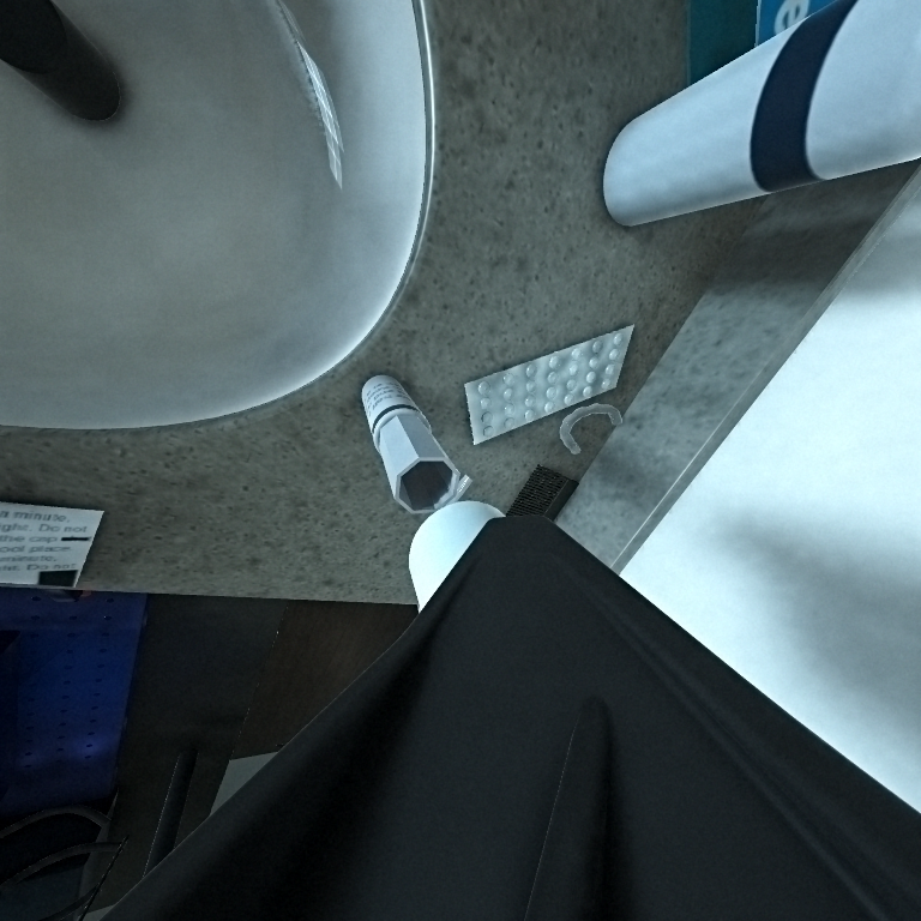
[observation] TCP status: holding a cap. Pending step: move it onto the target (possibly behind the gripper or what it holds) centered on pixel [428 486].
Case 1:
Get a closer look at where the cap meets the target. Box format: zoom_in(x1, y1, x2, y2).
zoom_in(330, 410, 540, 620)
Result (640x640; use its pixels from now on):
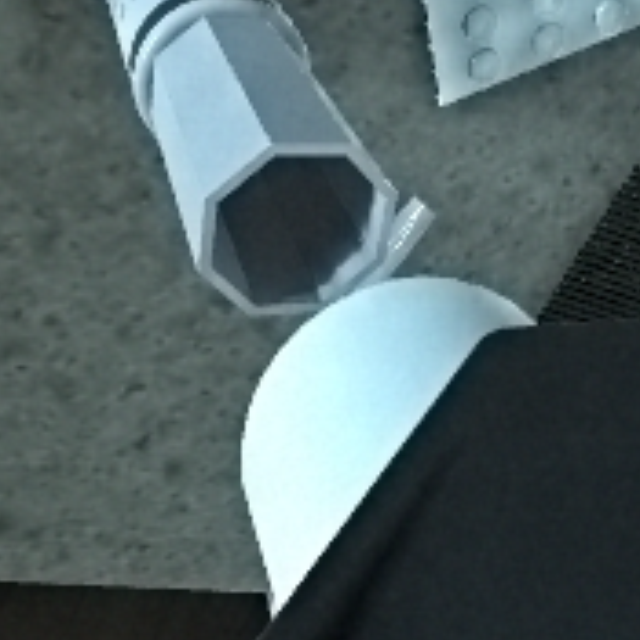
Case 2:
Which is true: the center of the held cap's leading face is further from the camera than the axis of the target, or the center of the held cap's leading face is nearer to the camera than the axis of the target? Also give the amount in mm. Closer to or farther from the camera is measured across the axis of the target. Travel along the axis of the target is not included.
2.7 mm further
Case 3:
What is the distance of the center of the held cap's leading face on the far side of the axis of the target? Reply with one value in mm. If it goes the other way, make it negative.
2.7
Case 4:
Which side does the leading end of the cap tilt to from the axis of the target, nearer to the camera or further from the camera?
further
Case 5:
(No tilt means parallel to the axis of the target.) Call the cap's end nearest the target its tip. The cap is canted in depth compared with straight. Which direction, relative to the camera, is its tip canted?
Away from the camera
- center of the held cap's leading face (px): (400, 421)
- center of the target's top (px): (300, 232)
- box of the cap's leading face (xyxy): [240, 271, 544, 562]
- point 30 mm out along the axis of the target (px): (385, 404)
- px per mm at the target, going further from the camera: 7.0
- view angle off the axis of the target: 35°
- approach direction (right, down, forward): [-0.34, -0.45, 0.83]
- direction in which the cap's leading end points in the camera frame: [-0.32, -0.25, 0.92]
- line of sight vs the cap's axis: 36°
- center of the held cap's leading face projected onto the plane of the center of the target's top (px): (312, 246)
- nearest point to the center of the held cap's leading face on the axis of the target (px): (386, 405)
